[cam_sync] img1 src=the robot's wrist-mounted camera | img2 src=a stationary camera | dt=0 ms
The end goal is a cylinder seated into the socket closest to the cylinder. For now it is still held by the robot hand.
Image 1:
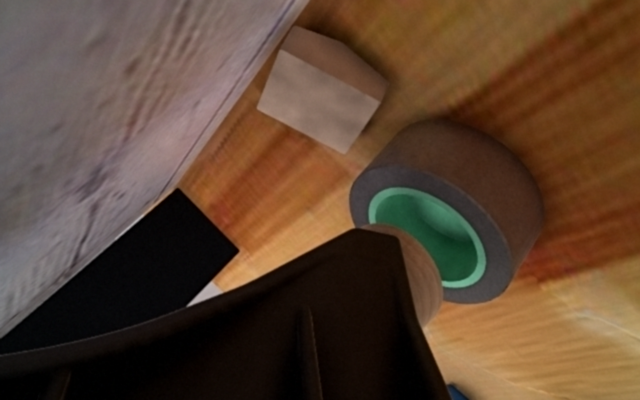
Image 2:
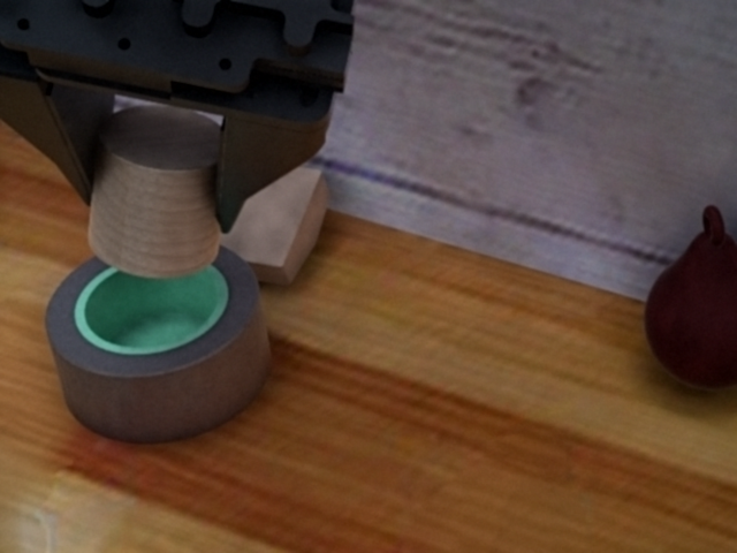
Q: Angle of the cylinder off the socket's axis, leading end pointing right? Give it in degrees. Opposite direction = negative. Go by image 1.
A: 10
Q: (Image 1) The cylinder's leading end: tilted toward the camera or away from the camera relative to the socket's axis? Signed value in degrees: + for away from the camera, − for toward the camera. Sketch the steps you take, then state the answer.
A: If it were straight, the cylinder would be seen about 59° from end-on
It's seen about 47° from end-on
Its tail end leans 59 - 47 = 12° toward the camera, so its leading end points away from the camera
Final answer: 12
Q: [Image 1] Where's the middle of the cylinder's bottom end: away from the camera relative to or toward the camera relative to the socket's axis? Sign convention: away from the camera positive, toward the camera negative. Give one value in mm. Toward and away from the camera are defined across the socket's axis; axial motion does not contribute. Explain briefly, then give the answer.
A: Image 1: leading end at (393,275), socket at (424,239)
Image 2: leading end at (153,243), socket at (151,302)
Let g be the gap along the axis, d the offset away from image 1's camera, and s the offset to the right in image 1
s ≈ -0.9 mm
In image 1 it looks 12.5 mm out along the axis: 0.81 g + 0.58 d = 12.5
In image 2 it looks 3.4 mm across the axis (right is positive): -0.89 d - 0.45 s = 3.4
Solving: g = 17.8 mm, d = -3.4 mm
Final answer: -3.4
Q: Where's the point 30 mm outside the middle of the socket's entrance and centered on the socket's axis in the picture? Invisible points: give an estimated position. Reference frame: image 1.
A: (367,315)
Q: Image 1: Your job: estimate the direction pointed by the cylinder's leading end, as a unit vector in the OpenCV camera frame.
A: [0.65, -0.38, 0.66]
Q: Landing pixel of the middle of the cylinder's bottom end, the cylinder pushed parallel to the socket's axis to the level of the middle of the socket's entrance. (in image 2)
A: (165,301)
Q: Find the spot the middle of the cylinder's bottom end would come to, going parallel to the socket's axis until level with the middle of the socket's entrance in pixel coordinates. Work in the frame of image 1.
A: (425,231)
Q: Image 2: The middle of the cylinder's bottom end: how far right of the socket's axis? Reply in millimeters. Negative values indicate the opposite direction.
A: 3.4
